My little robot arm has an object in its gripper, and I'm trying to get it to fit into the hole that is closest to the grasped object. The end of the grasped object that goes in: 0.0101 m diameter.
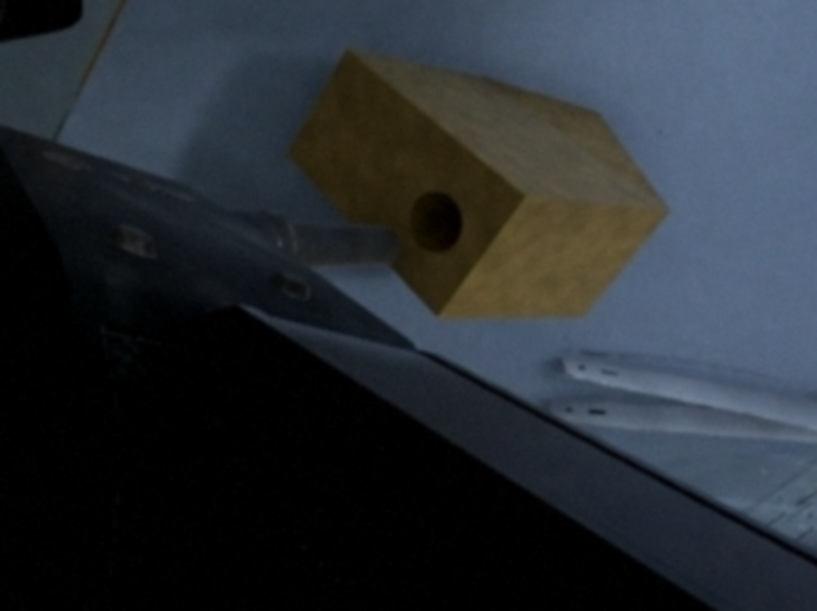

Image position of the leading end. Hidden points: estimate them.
[386, 245]

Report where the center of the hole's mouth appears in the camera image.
[435, 222]

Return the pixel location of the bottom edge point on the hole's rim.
[435, 253]

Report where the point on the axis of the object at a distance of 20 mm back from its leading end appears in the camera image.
[314, 245]

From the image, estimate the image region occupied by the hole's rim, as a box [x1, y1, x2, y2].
[409, 191, 462, 253]

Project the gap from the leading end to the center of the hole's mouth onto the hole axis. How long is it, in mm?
13.8 mm

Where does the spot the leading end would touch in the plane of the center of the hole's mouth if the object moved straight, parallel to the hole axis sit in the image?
[438, 248]

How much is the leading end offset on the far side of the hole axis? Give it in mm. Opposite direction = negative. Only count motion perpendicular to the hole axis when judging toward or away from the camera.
-0.7

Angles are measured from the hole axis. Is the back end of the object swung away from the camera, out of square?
No

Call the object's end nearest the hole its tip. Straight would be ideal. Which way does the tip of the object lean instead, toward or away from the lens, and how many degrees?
Away from the lens, 8°
